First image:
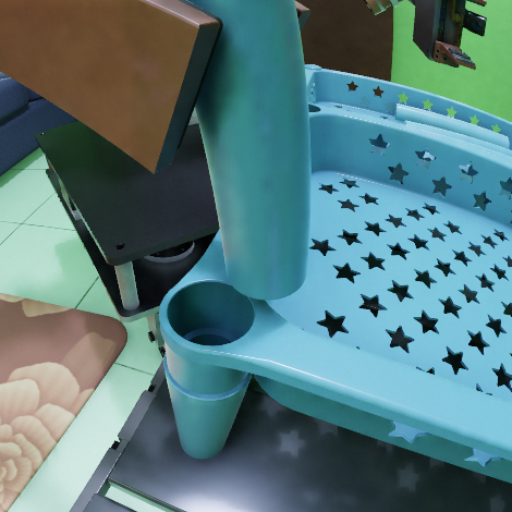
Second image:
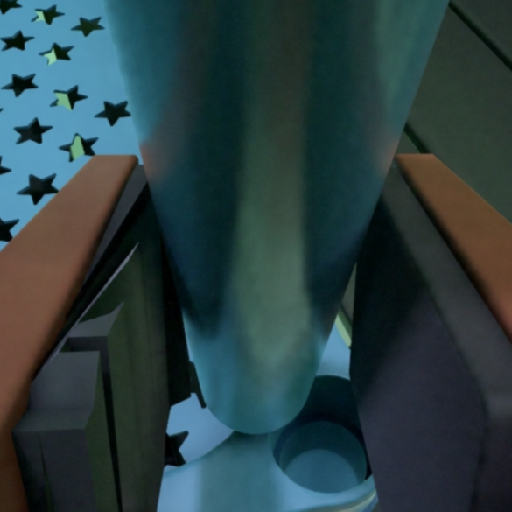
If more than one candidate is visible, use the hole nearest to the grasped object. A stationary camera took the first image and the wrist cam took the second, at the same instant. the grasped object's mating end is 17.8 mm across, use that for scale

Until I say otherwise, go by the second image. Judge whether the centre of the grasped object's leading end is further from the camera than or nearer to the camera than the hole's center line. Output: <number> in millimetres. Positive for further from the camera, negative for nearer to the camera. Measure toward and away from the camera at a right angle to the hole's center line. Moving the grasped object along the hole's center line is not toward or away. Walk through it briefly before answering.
The second image: bottom at (255, 380), hole at (327, 430)
The first image: bottom at (266, 274), hole at (211, 309)
Let g be the gap along the axis, d the offset away from the second image's camera, and s the offset to the right in the second image
s ≈ -11.7 mm
In the second image it looks 5.9 mm out along the axis: 0.34 g + 0.93 d + 0.15 s = 5.9
In the first image it looks 7.9 mm out along the axis: 0.69 g - 0.47 d - 0.55 s = 7.9
Solving: g = 6.2 mm, d = 6.0 mm
Answer: 6.0
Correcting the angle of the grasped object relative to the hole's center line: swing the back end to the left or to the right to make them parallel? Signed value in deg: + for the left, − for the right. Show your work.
Bottom at (255, 380)
50 mm back along its center line: (263, 215)
If it were straight, that would be at (232, 172)
The difference has a component of 33.3 px to the right
At about 10.37 px/mm, that's 33.3 / 10.37 = 3.2 mm
Its back end leans asin(3.2 / 50) = 4° that way, so its bottom points to the left
Answer: 4
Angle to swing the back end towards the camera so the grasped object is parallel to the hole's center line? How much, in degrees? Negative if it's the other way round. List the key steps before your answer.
Bottom at (255, 380)
50 mm back along its center line: (263, 215)
If it were straight, that would be at (232, 172)
The difference has a component of 40.6 px nearer to the camera
At about 7.94 px/mm, that's 40.6 / 7.94 = 5.1 mm
Its back end leans asin(5.1 / 50) = 6° that way, so its bottom points further from the camera
Answer: -6
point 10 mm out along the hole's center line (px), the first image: (211, 275)
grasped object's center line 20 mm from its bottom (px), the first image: (262, 191)
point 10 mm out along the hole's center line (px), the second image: (330, 407)
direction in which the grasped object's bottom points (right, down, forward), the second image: [-0.07, 0.51, 0.86]
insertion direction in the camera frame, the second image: [0.00, 0.60, 0.80]
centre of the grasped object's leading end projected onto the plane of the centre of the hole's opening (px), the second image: (257, 395)
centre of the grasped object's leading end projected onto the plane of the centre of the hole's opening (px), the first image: (263, 295)
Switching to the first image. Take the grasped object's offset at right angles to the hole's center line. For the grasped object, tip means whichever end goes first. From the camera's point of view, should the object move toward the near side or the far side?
Toward the near side.
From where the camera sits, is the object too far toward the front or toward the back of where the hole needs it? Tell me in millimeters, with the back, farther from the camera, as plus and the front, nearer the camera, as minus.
+6.2 mm
